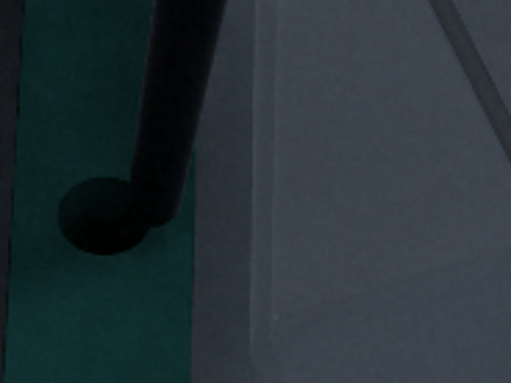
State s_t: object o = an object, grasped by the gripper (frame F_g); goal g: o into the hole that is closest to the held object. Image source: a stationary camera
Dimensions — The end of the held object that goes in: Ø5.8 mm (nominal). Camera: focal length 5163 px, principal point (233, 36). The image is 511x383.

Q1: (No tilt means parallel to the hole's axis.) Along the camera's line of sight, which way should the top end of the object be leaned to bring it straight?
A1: Away from the camera

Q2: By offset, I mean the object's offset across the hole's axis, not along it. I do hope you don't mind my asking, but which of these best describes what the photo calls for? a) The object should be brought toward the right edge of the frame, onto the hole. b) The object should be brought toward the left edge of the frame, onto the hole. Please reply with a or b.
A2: b

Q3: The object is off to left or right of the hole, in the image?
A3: Right

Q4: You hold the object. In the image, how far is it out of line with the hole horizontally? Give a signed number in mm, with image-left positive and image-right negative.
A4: -4 mm

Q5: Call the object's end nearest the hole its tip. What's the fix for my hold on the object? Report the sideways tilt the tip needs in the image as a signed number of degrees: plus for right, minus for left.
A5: 5°

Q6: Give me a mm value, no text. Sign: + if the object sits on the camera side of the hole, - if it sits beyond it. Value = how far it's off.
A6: 2
